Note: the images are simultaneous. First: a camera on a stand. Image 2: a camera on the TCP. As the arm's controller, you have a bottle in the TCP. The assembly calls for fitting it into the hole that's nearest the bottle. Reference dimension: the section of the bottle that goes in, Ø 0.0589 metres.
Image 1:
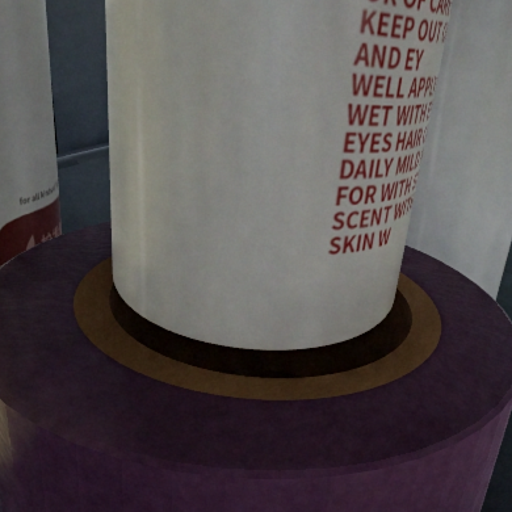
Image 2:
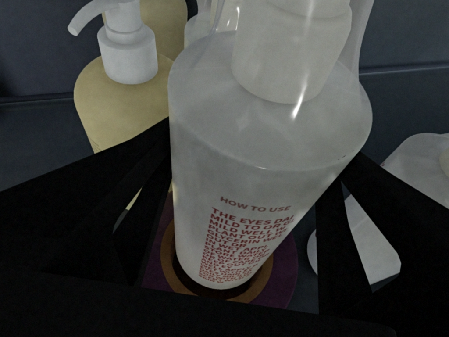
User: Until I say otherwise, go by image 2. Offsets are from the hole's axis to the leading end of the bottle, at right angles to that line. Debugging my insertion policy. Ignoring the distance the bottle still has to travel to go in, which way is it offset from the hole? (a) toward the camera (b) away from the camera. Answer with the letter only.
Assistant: b
